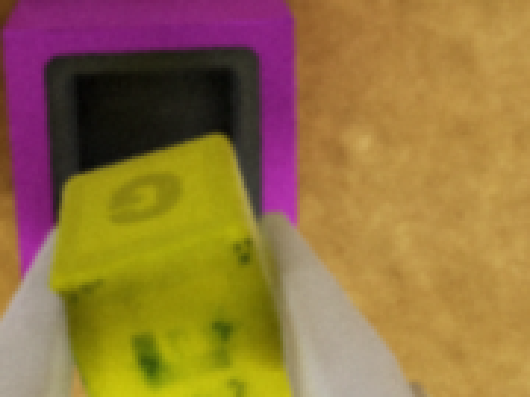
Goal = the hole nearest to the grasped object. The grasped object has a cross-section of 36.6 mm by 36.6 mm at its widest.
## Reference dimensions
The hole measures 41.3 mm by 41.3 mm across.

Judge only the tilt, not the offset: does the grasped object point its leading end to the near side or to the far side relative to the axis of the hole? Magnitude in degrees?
1.7° to the near side
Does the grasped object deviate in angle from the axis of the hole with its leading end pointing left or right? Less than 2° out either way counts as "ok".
ok
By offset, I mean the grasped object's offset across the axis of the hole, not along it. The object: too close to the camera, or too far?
Too far
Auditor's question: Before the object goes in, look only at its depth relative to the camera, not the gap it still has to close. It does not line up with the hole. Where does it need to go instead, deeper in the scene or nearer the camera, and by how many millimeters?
Nearer the camera, 7 mm
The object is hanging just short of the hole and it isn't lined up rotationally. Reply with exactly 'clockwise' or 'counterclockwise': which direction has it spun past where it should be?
counterclockwise
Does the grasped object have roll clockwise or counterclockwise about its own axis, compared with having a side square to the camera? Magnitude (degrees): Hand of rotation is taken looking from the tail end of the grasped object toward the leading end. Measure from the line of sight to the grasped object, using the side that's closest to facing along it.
13.6° counterclockwise
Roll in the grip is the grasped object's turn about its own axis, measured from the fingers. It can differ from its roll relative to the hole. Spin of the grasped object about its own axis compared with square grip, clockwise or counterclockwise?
Counterclockwise
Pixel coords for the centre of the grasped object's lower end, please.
[168, 223]
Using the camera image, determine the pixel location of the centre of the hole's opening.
[155, 151]
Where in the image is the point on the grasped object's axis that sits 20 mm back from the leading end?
[172, 285]
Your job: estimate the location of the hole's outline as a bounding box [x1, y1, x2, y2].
[64, 65, 244, 234]
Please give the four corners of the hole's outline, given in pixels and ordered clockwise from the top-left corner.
[64, 73], [240, 65], [244, 226], [74, 234]
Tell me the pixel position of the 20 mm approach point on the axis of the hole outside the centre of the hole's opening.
[157, 195]
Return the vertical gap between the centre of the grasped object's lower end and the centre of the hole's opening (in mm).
19
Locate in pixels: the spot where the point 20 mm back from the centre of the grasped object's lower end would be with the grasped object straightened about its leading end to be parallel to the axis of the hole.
[172, 282]
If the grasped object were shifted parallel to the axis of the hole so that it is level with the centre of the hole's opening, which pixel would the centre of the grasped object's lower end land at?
[165, 178]
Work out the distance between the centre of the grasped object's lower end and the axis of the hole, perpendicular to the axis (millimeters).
7
